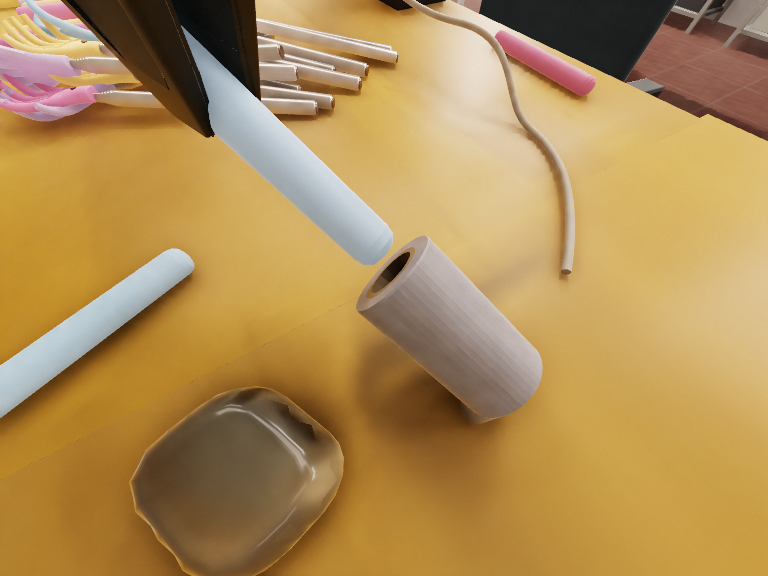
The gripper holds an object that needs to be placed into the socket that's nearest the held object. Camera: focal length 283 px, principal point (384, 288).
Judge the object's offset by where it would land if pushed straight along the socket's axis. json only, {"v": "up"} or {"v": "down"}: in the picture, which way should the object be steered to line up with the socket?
{"v": "down"}

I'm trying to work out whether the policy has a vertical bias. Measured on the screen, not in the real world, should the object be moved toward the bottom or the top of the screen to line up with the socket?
Bottom

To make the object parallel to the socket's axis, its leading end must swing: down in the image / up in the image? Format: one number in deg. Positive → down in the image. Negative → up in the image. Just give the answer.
1

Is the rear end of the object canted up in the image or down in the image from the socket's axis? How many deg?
Down, 1°
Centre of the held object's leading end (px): (384, 255)
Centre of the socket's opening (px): (390, 272)
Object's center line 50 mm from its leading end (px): (236, 117)
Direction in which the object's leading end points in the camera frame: [0.73, 0.65, 0.22]
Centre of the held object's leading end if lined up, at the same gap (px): (379, 261)
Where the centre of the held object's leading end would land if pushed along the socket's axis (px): (395, 265)
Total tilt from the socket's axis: 3°
